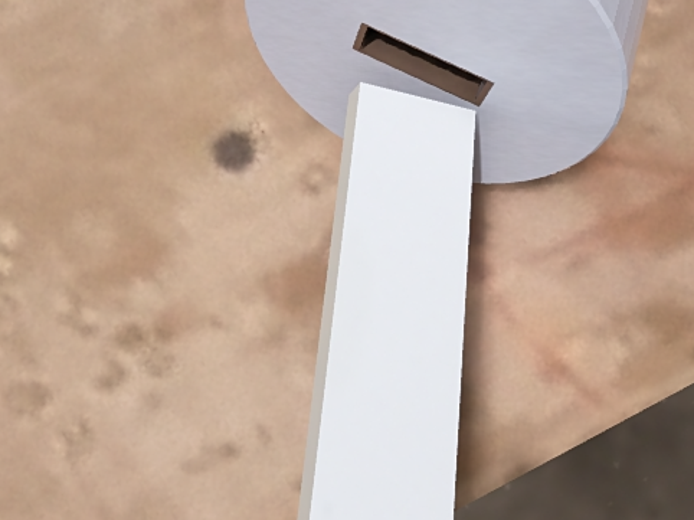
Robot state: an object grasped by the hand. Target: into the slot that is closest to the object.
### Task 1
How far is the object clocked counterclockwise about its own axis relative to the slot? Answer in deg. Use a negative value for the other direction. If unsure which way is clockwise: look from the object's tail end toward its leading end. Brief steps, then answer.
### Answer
Across its leading end, its midline runs from (354, 88) to (467, 116)
Matched to the slot, that would run from (352, 92) to (471, 113)
So it's rolled about 10° clockwise
Answer: -10

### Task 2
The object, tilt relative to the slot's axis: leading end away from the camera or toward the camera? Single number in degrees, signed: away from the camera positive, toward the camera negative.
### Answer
-11

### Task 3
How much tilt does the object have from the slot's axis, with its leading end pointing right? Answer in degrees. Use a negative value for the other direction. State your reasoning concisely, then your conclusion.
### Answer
Leading end at (412, 103)
50 mm back along its center line: (385, 413)
If it were straight, that would be at (293, 375)
The difference has a component of 103.5 px right
At about 7.12 px/mm, that's 103.5 / 7.12 = 14.5 mm
Its tail end leans asin(14.5 / 50) = 17° that way, so its leading end points left
Answer: -17

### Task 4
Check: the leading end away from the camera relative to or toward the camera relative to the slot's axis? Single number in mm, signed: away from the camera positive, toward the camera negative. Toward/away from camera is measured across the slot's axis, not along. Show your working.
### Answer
Leading end at (412, 103), slot at (421, 65)
Gap along the axis ≈ 4.7 mm
Pushed straight in, it lands at (420, 83)
Its miss has a component of 16.7 px away from the camera
Scale that way ≈ 3.68 px/mm
Offset = 16.7 / 3.68 = 4.5 mm
Answer: 4.5

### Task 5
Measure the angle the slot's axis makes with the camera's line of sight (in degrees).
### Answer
50

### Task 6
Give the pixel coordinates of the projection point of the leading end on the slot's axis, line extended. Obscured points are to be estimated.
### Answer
(412, 85)
